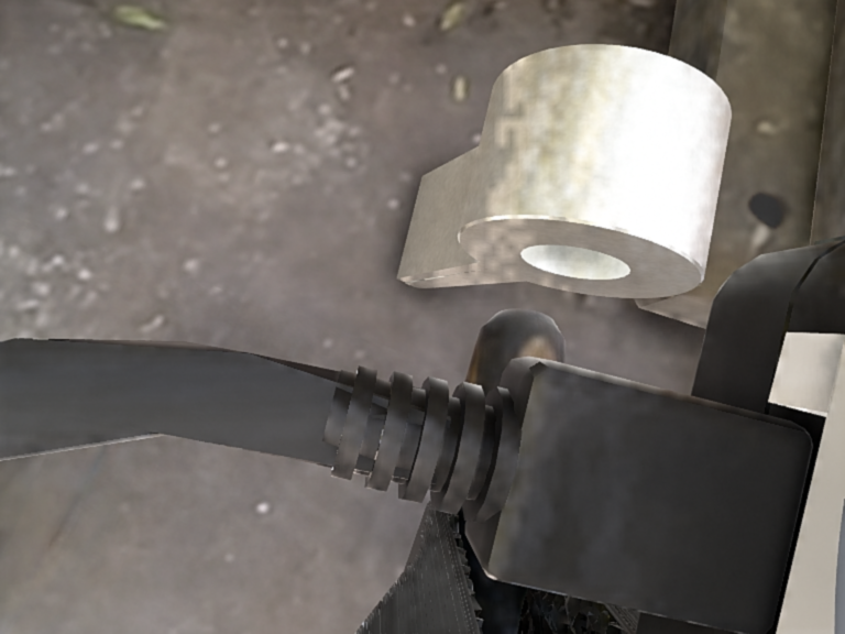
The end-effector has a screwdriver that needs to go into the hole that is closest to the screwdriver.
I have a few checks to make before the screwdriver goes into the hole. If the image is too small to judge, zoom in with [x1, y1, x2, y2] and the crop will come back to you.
[280, 154, 760, 634]
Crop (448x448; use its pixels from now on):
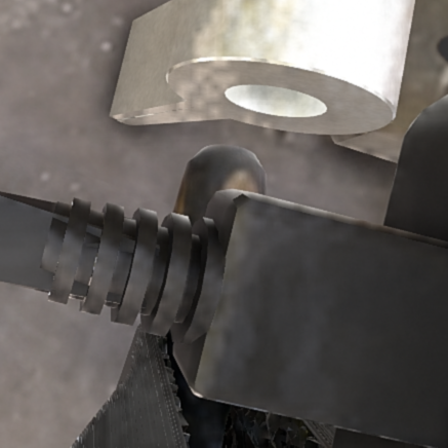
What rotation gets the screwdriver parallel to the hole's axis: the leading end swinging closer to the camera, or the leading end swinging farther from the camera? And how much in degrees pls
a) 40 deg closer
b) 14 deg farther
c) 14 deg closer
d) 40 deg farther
c
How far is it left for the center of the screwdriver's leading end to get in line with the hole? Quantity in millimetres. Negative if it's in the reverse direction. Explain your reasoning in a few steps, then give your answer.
Leading end at (229, 152), hole at (274, 102)
Gap along the axis ≈ 14.9 mm
Pushed straight in, it lands at (240, 99)
Its miss has a component of 34.0 px left
Scale that way ≈ 3.81 px/mm
Offset = 34.0 / 3.81 = 8.9 mm
Answer: -8.9
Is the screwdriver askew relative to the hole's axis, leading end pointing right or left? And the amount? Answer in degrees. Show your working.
Leading end at (229, 152)
50 mm back along its center line: (197, 343)
If it were straight, that would be at (188, 341)
The difference has a component of 10.2 px right
At about 4.14 px/mm, that's 10.2 / 4.14 = 2.5 mm
Its tail end leans asin(2.5 / 50) = 3° that way, so its leading end points left
Answer: 3 deg left
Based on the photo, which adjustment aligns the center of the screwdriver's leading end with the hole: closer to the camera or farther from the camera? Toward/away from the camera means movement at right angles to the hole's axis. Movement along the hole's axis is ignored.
closer
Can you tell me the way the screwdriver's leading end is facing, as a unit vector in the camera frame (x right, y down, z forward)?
[0.21, -0.90, 0.39]
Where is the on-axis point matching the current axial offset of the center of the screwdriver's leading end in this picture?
(263, 156)
